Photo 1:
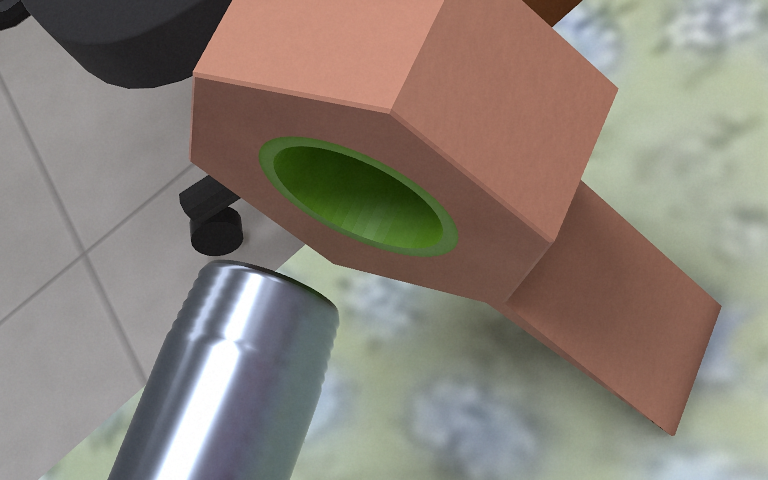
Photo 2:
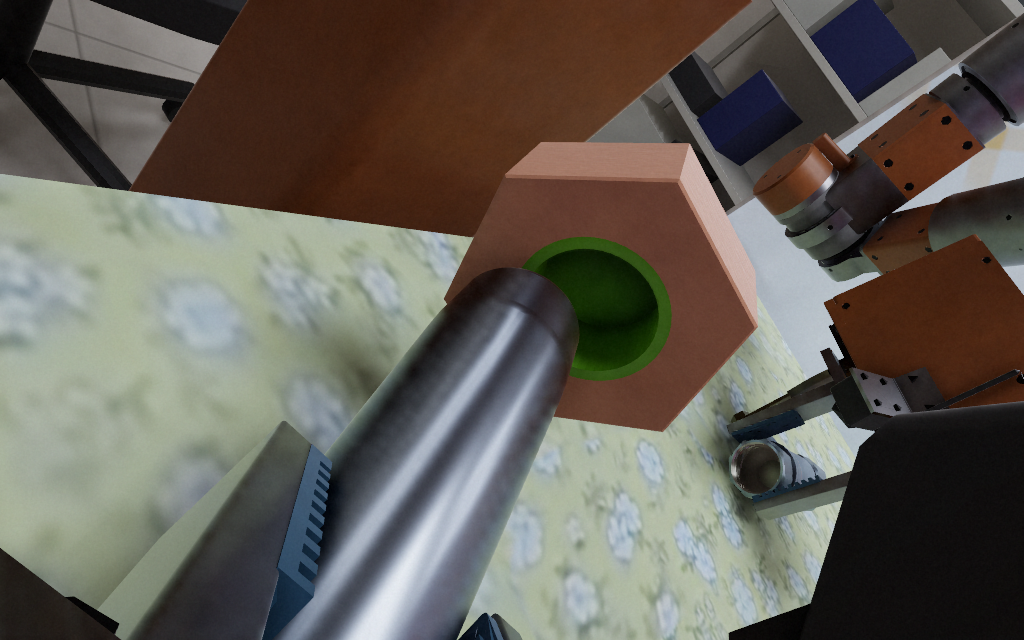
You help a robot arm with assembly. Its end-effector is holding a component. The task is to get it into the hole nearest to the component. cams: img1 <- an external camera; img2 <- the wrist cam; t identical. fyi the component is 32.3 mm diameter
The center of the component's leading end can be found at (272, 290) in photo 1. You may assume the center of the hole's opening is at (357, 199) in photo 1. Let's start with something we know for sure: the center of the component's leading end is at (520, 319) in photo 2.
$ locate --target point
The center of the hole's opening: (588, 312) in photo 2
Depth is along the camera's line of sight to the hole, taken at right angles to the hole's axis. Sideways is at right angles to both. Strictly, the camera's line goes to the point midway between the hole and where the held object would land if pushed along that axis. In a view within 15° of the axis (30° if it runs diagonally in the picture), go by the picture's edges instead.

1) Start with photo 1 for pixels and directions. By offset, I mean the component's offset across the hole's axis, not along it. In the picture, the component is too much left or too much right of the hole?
Too much left
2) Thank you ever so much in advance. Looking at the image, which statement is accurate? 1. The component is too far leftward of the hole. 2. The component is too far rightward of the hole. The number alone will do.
1
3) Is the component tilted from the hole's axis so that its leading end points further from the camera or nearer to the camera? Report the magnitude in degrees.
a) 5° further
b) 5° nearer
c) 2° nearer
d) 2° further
c
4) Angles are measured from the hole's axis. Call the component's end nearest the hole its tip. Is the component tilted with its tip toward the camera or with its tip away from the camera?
It's tilted 2° with its tip toward the camera.
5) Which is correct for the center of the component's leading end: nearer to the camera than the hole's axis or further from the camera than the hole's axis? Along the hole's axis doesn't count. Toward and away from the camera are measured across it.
Further
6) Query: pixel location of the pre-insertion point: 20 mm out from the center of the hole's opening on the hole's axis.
(315, 286)
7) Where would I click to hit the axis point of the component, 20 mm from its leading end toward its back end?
(236, 383)
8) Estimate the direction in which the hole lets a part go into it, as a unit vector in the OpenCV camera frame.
[0.40, -0.85, 0.36]
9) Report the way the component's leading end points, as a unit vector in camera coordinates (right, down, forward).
[0.32, -0.89, 0.31]
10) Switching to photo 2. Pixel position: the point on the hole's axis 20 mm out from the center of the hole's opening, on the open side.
(572, 351)
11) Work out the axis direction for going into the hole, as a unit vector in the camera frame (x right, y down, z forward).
[0.30, -0.47, 0.83]
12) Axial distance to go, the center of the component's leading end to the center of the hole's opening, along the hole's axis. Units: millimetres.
21 mm
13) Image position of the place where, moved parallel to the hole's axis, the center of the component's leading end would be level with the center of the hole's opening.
(543, 282)
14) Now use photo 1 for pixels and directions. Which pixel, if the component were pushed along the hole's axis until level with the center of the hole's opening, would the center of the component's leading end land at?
(315, 204)
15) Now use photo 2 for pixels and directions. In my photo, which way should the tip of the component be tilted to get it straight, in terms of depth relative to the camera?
Away from the camera
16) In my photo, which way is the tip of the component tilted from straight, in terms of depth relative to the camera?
Toward the camera
